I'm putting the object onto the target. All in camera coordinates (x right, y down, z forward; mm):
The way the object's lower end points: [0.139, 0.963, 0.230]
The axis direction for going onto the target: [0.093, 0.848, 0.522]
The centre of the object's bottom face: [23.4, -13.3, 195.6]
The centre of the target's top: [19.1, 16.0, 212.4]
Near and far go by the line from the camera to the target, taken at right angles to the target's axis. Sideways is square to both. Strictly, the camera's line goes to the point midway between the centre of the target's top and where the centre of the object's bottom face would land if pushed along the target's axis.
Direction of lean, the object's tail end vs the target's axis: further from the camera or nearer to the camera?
further

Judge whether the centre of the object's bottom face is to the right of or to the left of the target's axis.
right

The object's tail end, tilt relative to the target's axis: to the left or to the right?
left

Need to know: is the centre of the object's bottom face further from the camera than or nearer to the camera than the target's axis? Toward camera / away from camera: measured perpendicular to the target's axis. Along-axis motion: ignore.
further
